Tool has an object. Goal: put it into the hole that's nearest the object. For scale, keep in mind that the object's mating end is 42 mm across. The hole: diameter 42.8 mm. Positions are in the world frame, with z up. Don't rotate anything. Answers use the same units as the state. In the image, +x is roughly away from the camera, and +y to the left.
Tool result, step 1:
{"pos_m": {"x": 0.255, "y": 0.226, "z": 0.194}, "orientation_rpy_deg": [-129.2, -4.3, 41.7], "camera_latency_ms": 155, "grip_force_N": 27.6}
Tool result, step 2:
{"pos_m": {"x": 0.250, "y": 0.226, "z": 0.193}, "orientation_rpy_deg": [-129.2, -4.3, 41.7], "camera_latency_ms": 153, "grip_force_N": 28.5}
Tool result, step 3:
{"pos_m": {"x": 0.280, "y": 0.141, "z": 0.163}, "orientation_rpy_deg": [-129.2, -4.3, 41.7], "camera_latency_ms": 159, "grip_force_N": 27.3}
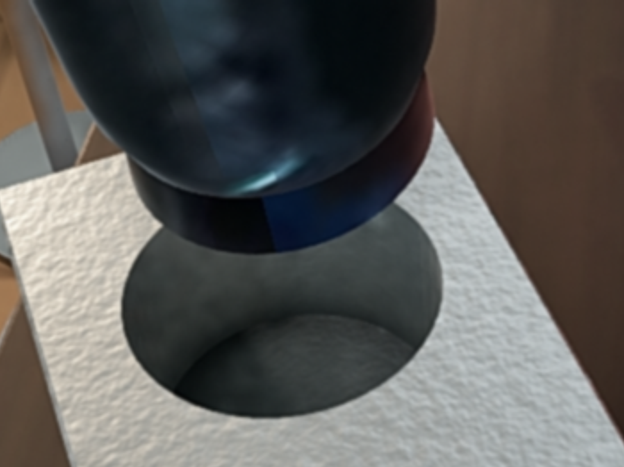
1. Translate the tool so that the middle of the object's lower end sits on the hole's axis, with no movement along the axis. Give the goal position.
{"x": 0.277, "y": 0.144, "z": 0.163}
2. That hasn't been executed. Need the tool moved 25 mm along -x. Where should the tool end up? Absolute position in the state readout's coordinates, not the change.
{"x": 0.255, "y": 0.141, "z": 0.163}
